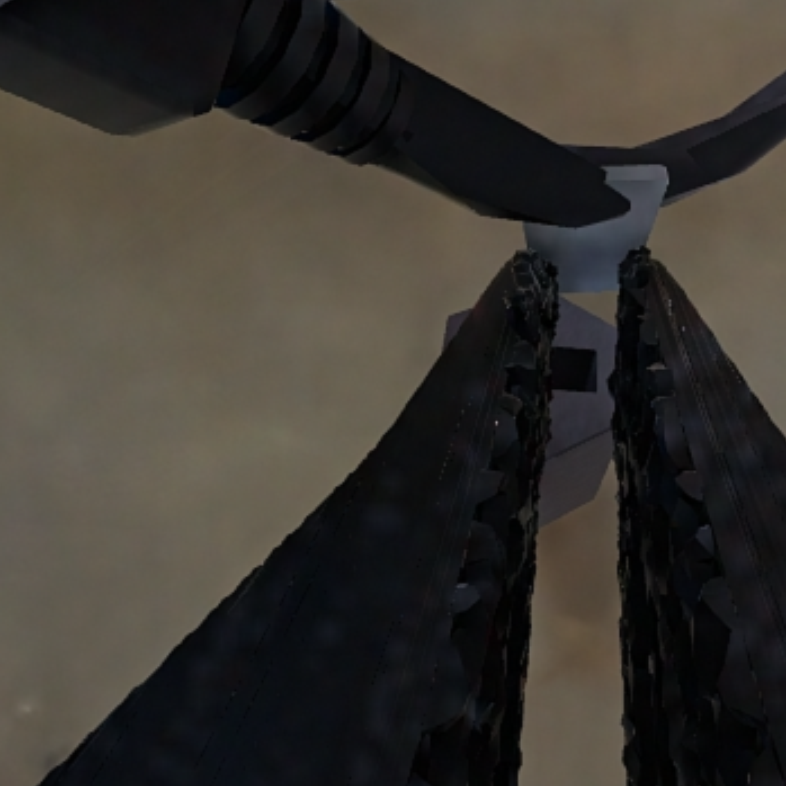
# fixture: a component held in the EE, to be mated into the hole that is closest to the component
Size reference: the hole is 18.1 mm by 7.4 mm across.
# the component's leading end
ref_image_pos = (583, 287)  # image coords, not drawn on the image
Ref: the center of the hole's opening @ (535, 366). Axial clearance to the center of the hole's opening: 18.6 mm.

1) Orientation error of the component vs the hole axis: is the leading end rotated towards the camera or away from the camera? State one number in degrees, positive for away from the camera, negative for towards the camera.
23

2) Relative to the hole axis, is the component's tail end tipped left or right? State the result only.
left

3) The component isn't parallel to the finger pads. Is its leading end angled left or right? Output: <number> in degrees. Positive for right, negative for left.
0

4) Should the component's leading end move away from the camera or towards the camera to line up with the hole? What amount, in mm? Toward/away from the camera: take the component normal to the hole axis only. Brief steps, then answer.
Leading end at (583, 287), hole at (535, 366)
Gap along the axis ≈ 18.6 mm
Pushed straight in, it lands at (563, 366)
Its miss has a component of 4.7 px away from the camera
Scale that way ≈ 5.9 px/mm
Offset = 4.7 / 5.9 = 0.8 mm
Final answer: towards, 0.8 mm

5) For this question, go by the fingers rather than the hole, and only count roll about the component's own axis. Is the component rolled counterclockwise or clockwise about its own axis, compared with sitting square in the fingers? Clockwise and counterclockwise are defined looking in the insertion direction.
counterclockwise

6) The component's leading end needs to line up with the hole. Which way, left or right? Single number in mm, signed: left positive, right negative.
4.1

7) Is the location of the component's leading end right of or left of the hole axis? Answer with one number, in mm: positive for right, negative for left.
4.1

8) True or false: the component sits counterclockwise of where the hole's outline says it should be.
True.

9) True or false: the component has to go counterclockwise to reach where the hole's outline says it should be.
False.
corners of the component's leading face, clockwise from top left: (535, 284), (629, 279), (630, 290), (535, 295)
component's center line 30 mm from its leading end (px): (594, 179)
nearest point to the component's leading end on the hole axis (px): (550, 285)
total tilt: 23 degrees
